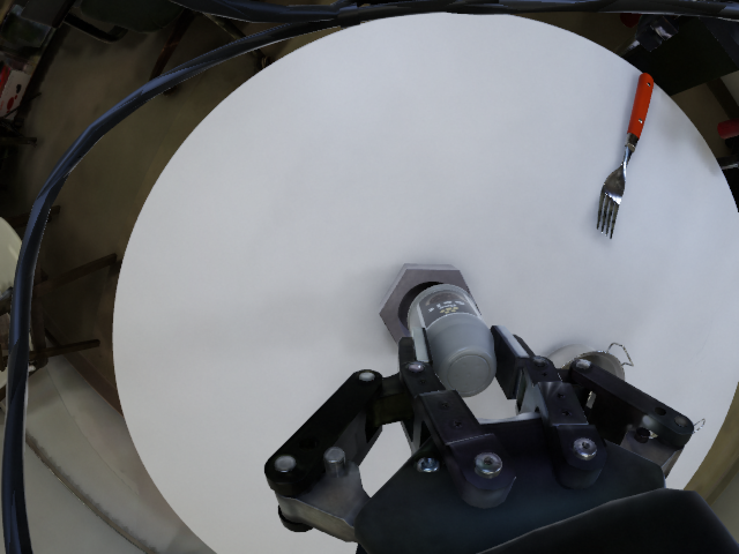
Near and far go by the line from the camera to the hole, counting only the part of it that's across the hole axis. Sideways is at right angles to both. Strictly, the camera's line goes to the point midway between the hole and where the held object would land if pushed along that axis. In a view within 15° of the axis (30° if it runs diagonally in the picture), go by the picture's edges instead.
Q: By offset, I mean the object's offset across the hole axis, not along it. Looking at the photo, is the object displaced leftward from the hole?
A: No
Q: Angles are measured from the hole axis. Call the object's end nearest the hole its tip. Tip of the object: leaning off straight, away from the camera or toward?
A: Toward
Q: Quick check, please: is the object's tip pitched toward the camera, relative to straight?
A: Yes
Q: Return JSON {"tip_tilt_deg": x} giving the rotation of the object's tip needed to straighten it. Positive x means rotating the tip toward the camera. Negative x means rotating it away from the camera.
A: {"tip_tilt_deg": -4}
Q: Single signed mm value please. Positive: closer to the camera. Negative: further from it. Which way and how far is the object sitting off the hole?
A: 5.5
